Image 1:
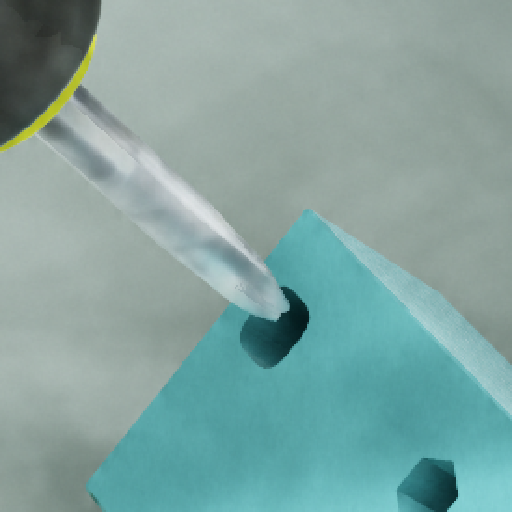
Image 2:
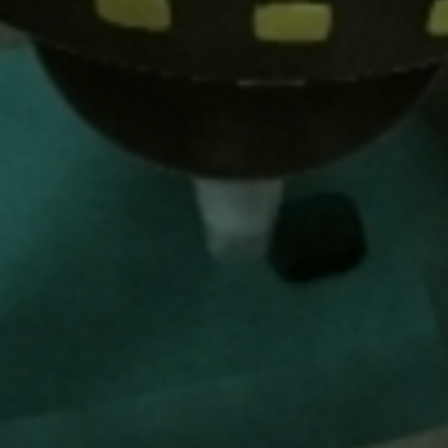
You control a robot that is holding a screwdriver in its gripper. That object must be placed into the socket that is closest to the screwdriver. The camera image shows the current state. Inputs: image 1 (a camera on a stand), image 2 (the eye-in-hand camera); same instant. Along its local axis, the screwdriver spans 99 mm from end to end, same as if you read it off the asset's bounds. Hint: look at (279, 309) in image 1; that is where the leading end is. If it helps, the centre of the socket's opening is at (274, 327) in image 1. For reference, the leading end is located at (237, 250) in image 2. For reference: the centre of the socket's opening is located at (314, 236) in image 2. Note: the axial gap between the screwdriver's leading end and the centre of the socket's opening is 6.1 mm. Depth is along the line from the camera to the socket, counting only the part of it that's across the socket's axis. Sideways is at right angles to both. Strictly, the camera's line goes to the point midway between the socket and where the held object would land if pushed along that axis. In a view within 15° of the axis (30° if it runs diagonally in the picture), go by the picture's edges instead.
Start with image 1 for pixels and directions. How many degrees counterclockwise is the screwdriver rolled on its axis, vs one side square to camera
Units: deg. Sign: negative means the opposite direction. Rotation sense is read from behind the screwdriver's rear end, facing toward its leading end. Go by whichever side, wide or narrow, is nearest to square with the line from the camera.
-10
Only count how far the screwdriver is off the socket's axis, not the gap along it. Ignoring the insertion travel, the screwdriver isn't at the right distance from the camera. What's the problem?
It's too close to the camera.
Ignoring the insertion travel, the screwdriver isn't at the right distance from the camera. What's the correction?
Move it farther from the camera.
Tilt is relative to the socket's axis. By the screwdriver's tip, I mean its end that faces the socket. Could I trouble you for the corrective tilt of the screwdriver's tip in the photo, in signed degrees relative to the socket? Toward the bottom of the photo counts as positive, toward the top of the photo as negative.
-9°
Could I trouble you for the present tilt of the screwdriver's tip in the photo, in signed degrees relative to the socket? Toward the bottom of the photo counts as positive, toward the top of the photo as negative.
+9°
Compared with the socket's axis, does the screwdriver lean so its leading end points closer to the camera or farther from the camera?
Closer
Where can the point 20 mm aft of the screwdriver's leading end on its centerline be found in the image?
(147, 188)
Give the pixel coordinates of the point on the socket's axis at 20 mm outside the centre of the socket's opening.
(140, 246)
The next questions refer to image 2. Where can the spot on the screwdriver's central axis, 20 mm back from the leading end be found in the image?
(238, 145)
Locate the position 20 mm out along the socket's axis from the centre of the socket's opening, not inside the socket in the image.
(272, 112)
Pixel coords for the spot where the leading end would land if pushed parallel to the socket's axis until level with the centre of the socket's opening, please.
(251, 283)
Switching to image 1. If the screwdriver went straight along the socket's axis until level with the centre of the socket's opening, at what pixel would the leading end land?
(319, 333)
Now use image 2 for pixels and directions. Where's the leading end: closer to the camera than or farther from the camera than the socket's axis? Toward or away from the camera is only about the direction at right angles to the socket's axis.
Closer
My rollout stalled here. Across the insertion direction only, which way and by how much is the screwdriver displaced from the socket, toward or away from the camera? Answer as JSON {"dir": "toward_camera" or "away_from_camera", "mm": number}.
{"dir": "toward_camera", "mm": 2.2}
